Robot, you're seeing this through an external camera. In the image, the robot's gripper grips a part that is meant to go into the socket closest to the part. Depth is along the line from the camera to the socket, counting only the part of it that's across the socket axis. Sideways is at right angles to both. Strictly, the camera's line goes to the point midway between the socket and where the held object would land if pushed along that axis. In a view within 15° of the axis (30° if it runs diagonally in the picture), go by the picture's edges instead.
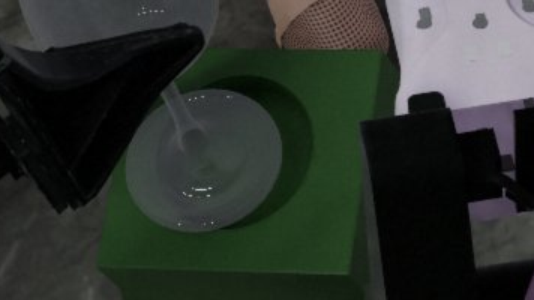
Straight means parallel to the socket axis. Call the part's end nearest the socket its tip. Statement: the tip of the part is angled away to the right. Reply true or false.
false

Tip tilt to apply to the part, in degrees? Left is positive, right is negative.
-8.5°

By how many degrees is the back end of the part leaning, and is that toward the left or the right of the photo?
8.5°, toward the right.

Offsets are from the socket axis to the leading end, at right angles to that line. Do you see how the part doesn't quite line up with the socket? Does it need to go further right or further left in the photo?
It needs to go further right.

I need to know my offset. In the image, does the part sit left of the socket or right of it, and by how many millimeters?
Left of it, 13 mm

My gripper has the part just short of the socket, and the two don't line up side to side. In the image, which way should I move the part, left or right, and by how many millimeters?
Right, 13 mm
